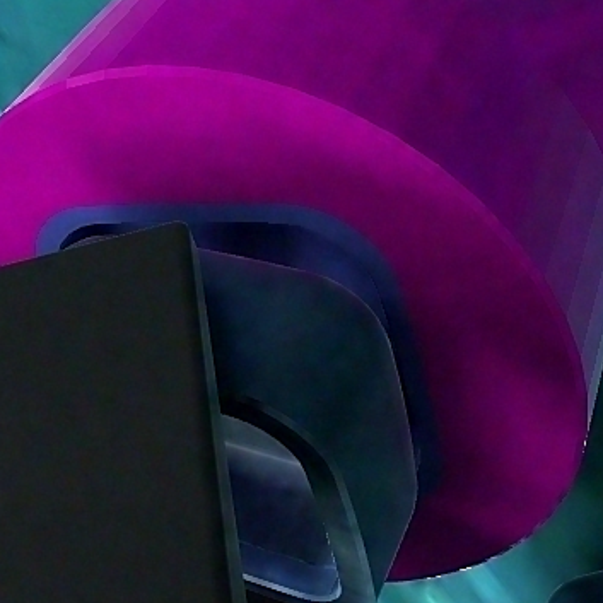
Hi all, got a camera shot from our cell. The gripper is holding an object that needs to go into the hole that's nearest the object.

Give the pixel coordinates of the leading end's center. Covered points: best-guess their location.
[256, 344]
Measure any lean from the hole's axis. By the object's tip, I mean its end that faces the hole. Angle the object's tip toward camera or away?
away
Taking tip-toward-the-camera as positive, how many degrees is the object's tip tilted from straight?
10 degrees
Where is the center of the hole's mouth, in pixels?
[234, 362]
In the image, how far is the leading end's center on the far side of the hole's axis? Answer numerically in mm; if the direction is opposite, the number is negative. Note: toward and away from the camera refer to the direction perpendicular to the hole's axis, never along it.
-9
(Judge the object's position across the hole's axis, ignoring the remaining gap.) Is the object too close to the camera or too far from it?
Too close
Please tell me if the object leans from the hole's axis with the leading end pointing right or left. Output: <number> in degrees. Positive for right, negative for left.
0
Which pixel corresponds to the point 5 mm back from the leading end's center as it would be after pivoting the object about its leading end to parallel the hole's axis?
[235, 383]
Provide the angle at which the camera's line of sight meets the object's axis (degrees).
59 deg
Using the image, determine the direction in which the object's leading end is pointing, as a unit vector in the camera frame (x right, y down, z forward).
[0.46, -0.70, 0.55]
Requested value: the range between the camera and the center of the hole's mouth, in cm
11.5 cm
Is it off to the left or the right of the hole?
right
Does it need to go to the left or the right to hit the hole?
left
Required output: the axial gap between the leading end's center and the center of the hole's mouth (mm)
5 mm
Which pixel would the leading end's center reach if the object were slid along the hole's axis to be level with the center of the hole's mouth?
[275, 309]
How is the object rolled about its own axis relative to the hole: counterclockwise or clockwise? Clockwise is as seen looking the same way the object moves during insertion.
Clockwise
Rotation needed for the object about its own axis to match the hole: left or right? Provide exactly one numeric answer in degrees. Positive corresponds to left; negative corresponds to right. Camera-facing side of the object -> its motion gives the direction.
7
